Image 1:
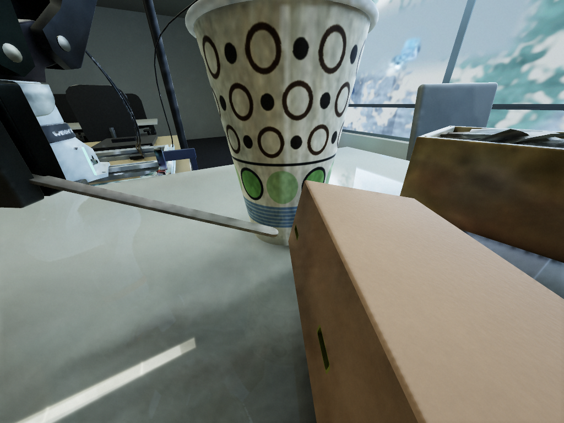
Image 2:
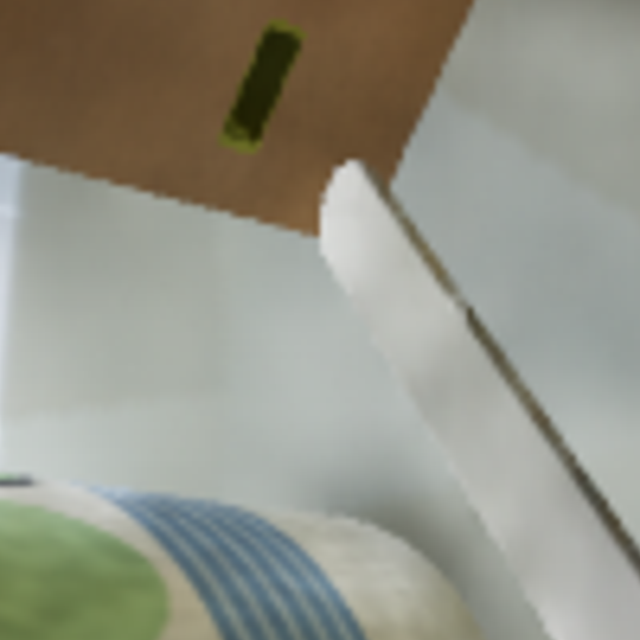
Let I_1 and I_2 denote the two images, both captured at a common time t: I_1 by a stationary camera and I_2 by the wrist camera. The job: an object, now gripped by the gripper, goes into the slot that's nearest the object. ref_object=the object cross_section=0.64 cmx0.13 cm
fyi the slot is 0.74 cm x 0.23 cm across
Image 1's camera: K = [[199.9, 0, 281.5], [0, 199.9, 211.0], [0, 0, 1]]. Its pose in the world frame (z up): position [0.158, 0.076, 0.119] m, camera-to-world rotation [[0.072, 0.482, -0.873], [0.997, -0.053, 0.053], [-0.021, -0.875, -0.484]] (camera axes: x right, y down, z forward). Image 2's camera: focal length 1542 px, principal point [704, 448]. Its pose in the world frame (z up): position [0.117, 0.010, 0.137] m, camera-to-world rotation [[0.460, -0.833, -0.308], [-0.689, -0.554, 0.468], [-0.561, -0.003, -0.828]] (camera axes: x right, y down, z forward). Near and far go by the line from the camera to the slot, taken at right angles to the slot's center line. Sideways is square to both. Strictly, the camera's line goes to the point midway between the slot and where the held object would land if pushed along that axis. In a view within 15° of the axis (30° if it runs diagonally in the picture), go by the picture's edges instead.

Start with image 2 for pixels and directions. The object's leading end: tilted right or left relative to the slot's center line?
Right
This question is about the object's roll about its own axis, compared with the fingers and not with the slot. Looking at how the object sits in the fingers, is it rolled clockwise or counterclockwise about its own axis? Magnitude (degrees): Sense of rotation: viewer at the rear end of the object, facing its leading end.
5.5° counterclockwise
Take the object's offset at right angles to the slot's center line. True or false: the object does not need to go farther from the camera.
True
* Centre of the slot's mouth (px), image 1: [296, 232]
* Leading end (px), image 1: [278, 233]
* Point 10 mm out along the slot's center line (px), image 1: [271, 229]
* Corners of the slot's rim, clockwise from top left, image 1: [295, 224], [298, 235], [297, 240], [294, 229]
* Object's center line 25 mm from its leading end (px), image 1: [216, 219]
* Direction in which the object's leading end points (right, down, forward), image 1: [0.96, 0.23, 0.13]
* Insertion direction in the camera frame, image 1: [0.98, 0.14, 0.16]
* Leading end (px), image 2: [335, 191]
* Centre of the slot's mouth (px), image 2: [261, 87]
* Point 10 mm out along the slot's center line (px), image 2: [325, 155]
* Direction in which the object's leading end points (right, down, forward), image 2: [-0.47, -0.59, 0.66]
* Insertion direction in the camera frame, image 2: [-0.55, -0.54, 0.64]
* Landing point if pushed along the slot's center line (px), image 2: [296, 148]
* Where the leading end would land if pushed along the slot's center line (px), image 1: [293, 235]
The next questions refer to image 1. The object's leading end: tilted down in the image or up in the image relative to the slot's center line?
Down
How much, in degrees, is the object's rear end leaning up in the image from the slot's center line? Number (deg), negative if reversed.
+5.6
